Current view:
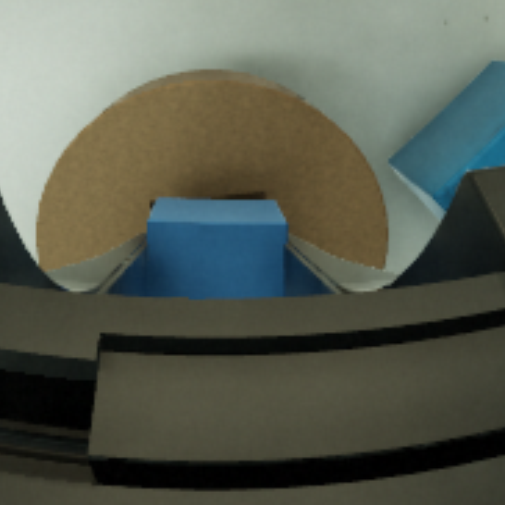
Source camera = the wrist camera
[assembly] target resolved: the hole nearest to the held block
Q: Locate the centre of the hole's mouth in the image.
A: (212, 248)
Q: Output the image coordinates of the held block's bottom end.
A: (214, 253)
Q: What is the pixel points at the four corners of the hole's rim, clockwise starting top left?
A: (149, 201), (264, 191), (274, 291), (161, 301)
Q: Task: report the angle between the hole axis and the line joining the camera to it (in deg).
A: 20°
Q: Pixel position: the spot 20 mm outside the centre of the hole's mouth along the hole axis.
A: (213, 274)
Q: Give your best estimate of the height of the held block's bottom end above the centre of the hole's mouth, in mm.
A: 12.7 mm
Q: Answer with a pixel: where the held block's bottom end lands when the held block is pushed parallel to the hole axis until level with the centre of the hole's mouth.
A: (214, 238)
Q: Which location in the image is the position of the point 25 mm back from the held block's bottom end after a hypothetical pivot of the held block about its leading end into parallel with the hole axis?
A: (216, 290)
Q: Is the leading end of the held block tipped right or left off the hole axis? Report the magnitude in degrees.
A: 0°
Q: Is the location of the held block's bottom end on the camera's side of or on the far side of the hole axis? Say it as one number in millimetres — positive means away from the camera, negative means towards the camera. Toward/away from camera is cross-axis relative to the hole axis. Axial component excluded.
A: -3.2
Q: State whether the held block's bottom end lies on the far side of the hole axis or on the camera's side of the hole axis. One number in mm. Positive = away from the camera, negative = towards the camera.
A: -3.2
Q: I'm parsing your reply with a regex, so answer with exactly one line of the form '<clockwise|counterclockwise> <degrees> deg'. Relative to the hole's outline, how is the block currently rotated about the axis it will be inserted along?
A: clockwise 7 deg
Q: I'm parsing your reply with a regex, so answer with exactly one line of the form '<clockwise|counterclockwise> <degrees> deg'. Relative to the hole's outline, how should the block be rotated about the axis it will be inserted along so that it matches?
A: counterclockwise 7 deg
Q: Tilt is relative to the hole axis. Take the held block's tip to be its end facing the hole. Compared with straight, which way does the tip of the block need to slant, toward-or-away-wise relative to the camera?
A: Toward the camera
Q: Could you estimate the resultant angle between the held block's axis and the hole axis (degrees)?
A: 5°
